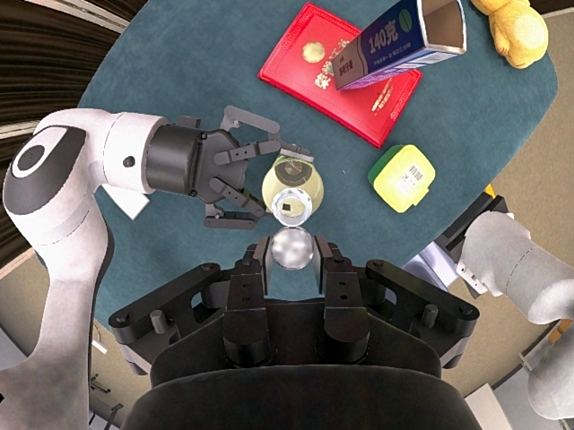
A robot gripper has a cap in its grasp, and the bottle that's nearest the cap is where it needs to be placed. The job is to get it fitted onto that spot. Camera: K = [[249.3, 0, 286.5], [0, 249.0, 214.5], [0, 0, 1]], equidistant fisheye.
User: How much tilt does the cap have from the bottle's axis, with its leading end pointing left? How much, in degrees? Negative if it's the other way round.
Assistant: 0

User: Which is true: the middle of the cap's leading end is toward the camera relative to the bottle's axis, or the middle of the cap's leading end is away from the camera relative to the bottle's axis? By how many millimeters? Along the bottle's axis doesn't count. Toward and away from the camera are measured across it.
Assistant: 12.7 mm away

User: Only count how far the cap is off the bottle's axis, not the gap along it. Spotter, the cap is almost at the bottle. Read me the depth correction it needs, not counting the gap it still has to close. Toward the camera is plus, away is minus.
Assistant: +12.7 mm

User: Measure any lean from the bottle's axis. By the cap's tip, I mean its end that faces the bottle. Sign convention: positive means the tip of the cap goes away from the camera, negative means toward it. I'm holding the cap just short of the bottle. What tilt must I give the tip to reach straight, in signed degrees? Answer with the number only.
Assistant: -22

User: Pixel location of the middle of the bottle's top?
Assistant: (292,211)

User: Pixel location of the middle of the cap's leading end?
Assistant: (292,246)

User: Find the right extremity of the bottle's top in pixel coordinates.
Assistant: (308,211)

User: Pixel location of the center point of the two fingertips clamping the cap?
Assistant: (292,254)

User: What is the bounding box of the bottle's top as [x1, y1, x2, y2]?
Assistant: [275, 196, 308, 226]

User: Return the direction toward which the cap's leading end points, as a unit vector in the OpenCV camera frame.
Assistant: [0.02, 0.02, 1.00]

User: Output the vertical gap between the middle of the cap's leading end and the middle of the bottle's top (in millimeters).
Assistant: 32.2

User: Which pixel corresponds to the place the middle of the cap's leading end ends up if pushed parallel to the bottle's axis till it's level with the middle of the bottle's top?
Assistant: (292,227)

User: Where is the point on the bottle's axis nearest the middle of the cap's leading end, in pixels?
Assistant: (291,229)
